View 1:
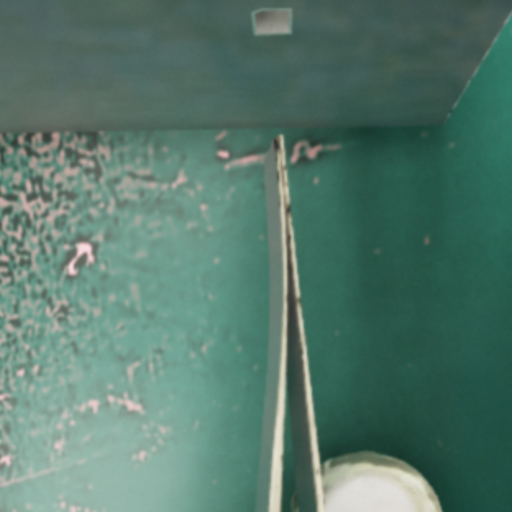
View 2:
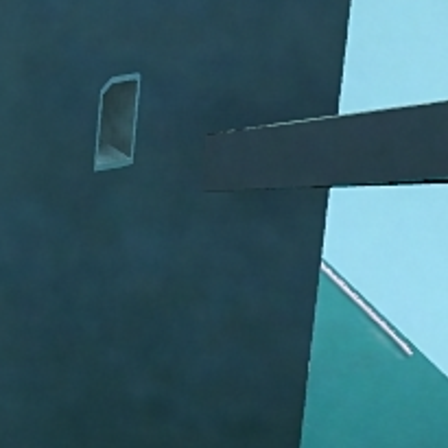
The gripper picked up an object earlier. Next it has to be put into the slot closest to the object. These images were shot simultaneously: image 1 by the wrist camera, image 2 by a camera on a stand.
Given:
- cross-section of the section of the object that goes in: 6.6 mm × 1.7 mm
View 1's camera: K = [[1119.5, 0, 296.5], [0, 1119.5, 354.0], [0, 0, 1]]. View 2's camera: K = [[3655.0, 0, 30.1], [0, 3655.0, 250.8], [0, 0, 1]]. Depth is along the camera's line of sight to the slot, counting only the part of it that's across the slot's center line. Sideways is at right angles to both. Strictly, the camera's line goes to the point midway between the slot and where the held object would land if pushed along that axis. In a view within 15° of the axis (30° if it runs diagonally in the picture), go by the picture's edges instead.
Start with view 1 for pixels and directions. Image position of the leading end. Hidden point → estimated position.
[273, 147]
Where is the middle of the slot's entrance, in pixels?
[272, 22]
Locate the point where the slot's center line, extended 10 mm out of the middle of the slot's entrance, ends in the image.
[273, 99]
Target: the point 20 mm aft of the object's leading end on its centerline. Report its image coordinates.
[278, 287]
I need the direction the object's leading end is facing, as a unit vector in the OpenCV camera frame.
[-0.04, -0.92, 0.40]
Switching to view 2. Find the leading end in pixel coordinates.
[205, 162]
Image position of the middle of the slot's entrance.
[117, 122]
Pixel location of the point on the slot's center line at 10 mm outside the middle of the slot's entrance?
[169, 154]
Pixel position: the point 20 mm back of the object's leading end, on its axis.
[320, 157]
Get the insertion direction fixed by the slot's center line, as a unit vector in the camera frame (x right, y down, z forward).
[-0.54, -0.37, 0.76]
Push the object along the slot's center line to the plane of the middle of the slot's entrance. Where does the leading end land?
[117, 108]
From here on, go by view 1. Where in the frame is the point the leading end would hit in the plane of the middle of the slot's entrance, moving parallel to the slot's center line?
[271, 18]
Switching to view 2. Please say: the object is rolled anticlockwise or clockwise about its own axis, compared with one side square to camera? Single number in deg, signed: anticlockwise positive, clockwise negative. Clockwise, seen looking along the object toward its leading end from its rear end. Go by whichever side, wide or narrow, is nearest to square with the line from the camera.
-8.2
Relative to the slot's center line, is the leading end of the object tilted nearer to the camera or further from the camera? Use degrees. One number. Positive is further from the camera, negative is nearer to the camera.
+12.2
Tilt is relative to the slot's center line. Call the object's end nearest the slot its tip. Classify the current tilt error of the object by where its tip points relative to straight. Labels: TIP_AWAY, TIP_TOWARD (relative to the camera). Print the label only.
TIP_AWAY
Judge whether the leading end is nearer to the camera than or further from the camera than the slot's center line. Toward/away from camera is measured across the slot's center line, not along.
nearer
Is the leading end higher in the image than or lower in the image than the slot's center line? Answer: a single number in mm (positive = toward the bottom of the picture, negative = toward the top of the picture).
-1.3
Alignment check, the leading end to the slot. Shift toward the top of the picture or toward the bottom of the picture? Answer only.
down
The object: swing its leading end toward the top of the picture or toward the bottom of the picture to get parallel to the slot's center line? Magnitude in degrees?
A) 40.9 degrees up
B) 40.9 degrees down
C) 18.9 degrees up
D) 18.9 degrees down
C
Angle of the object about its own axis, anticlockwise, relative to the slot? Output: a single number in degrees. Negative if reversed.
-14.7
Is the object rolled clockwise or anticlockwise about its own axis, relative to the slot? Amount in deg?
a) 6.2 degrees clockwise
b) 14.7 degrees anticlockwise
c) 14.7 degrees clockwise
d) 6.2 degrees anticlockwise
c
